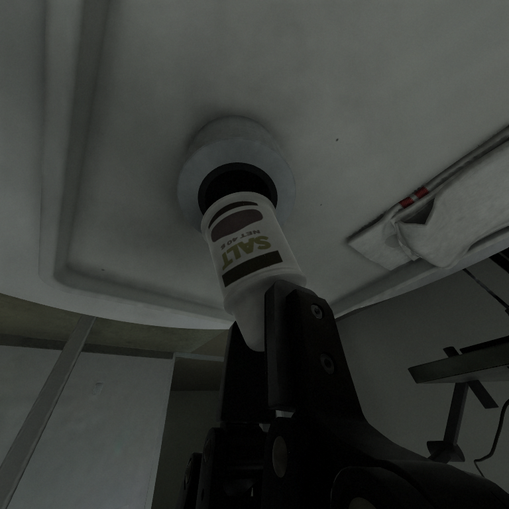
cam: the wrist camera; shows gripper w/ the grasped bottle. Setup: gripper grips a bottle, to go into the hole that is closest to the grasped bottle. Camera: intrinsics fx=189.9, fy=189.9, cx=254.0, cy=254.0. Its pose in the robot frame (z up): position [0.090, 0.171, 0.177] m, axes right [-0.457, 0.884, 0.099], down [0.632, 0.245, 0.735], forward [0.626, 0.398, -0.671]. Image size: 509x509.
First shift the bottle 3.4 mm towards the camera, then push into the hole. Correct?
Not yet. That move goes the wrong way. Swing the bottle's rear end 12° left and 6° towards the camera, pivoting on its leading end. Shift the bottle 3.4 mm away from the camera. Then push it straight in.
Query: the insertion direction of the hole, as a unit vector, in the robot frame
[0.00, 0.00, -1.00]
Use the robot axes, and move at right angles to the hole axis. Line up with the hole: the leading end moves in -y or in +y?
+y
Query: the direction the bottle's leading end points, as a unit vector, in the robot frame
[0.00, -0.23, -0.97]
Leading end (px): x=239, y=223
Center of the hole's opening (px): x=238, y=203
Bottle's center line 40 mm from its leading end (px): x=260, y=279
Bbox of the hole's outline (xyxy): [204, 169, 271, 228]
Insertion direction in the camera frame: [-0.10, -0.74, 0.67]
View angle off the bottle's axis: 46°
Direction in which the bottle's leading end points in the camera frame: [-0.30, -0.77, 0.56]
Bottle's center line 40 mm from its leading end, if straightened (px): x=243, y=277
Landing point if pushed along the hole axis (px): x=237, y=198
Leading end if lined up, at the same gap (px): x=240, y=228
